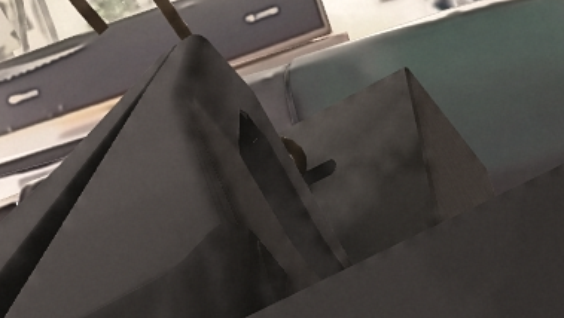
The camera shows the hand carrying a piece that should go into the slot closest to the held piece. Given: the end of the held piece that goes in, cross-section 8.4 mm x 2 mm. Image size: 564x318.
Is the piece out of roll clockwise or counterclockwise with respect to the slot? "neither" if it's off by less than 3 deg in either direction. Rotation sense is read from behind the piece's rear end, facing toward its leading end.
counterclockwise
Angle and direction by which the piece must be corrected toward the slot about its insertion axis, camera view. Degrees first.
17° clockwise
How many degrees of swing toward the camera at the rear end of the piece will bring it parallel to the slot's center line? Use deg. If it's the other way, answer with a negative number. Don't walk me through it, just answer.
11
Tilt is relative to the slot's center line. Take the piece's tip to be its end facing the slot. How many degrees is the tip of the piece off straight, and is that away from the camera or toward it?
11°, toward the camera
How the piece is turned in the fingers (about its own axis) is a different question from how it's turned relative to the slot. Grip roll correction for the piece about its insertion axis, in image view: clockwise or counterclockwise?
clockwise
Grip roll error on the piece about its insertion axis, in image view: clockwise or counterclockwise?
counterclockwise
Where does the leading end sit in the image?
(295, 185)
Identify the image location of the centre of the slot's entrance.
(308, 177)
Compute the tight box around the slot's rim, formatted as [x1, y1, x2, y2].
[280, 159, 336, 196]
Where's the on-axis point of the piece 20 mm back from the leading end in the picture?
(215, 81)
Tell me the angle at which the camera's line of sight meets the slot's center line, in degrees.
57 deg
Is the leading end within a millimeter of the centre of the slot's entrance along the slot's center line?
yes
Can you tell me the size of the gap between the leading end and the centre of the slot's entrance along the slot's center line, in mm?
0.4 mm
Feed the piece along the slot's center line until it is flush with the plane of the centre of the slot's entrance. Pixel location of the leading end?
(297, 187)
